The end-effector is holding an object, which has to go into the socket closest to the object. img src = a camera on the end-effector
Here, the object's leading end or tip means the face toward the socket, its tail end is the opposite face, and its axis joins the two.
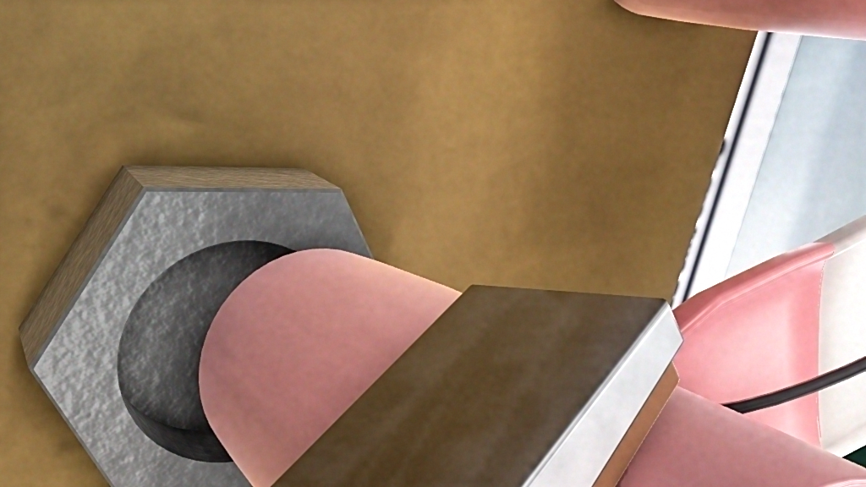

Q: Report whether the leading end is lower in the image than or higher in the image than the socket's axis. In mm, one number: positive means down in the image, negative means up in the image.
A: -1.2
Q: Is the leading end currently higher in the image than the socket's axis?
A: yes
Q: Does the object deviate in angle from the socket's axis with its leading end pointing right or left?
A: left
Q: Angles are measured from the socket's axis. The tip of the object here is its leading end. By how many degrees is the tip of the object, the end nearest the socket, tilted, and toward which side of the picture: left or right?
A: 4° to the left
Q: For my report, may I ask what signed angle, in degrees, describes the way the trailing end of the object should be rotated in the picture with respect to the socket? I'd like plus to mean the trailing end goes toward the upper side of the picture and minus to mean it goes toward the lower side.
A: -3°
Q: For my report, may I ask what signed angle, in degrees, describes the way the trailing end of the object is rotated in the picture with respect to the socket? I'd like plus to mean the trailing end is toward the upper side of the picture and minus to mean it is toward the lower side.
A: +3°
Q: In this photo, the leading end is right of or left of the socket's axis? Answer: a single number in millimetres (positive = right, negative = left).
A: 8.4
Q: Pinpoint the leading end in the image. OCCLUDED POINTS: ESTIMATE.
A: (310, 360)
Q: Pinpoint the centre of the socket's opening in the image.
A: (239, 354)
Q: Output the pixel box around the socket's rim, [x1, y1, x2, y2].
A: [117, 240, 348, 462]
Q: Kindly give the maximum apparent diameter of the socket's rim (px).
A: 242
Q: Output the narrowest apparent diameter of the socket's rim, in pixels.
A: 210
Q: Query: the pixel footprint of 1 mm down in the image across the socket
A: 5.8
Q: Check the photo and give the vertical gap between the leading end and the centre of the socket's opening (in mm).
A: 10.4
